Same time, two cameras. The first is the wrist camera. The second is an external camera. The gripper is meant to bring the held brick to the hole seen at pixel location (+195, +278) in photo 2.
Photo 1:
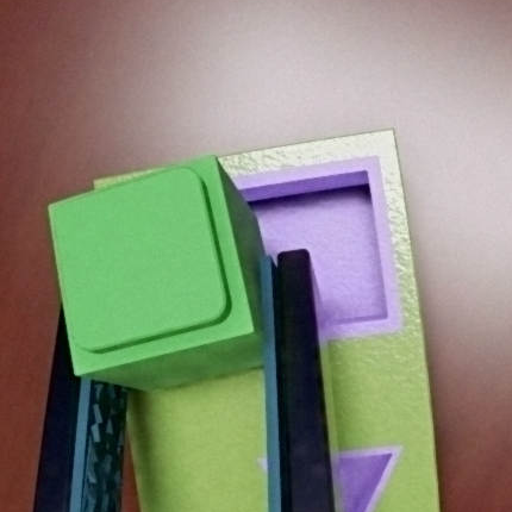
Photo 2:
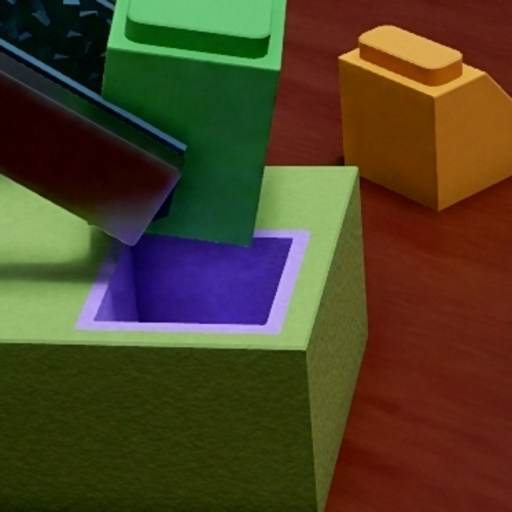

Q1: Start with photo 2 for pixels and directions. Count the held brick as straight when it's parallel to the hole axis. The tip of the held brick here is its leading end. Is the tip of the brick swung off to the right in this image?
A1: No.
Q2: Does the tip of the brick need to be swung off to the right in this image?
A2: Yes.
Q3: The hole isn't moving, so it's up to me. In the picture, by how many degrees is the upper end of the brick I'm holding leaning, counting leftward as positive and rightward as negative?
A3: -12°
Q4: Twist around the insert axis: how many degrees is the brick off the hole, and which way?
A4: 7°, counterclockwise
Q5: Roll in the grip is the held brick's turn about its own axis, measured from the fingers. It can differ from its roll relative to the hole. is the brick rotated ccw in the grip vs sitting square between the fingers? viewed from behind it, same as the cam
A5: yes
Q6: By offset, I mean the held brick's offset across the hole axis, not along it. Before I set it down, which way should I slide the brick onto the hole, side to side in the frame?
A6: Right
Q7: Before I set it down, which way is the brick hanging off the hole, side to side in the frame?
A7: Left
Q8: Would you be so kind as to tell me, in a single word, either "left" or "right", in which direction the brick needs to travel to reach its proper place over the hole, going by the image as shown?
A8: right
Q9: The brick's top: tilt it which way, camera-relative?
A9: Away from the camera.
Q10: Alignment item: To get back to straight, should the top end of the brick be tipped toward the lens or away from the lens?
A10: The top end should be tipped 4° away from the lens.
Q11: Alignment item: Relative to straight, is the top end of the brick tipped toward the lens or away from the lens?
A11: The top end is tipped 4° toward the lens.
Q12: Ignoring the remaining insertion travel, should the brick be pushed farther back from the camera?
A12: No.
